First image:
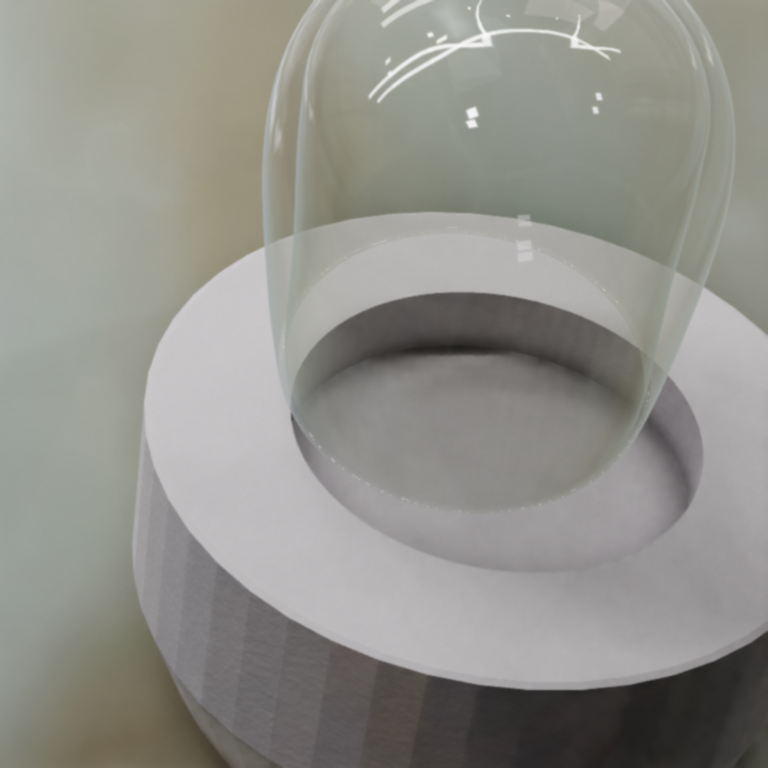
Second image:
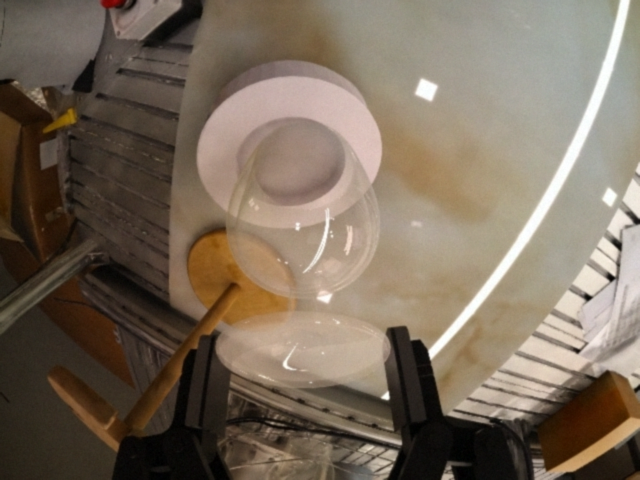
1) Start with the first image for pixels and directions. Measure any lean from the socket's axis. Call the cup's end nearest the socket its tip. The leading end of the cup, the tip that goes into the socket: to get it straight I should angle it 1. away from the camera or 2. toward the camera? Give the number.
2
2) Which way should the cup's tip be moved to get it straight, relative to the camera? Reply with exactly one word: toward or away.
toward
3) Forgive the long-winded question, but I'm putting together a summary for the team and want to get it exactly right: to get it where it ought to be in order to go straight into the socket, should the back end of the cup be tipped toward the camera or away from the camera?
Away
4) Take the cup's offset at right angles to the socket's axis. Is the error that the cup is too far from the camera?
Yes
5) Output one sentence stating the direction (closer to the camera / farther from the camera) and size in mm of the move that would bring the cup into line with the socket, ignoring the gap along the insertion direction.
Move it 4.1 mm closer to the camera.
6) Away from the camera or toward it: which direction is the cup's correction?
Toward the camera.
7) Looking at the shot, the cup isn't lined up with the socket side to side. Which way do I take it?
Right
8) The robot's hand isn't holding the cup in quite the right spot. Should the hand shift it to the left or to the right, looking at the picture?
It should shift it to the right.
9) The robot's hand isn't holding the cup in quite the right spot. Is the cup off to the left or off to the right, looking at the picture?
It's off to the left.
